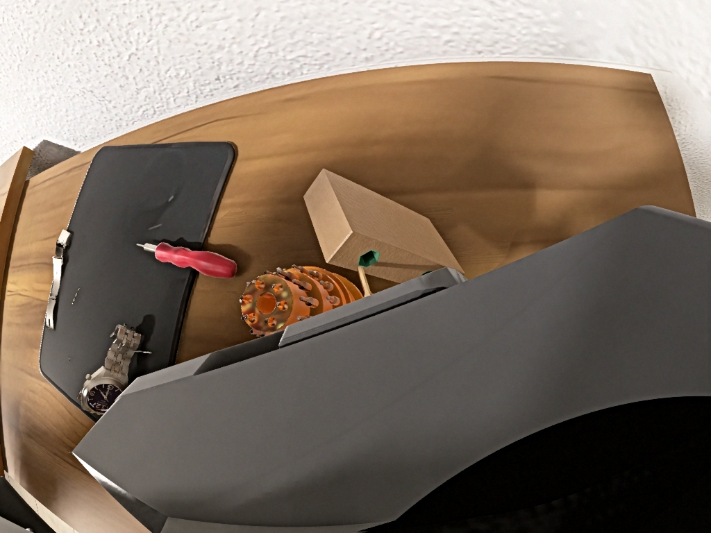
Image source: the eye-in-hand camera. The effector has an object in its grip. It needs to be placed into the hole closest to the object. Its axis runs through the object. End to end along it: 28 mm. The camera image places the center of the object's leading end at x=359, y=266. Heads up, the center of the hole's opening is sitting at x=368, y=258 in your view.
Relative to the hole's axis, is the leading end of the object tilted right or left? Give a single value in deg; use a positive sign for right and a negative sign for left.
7
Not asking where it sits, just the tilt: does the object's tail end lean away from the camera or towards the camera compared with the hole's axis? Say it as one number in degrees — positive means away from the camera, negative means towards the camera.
20
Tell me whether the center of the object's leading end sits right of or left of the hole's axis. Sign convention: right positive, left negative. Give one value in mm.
-3.9
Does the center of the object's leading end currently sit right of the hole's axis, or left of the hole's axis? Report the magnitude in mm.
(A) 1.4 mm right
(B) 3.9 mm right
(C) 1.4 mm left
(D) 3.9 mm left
D
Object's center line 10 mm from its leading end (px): x=367, y=293
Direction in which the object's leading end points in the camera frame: [-0.28, -0.91, 0.31]
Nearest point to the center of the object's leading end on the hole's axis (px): x=370, y=261
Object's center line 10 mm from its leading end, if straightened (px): x=369, y=288
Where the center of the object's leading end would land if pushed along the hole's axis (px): x=358, y=263
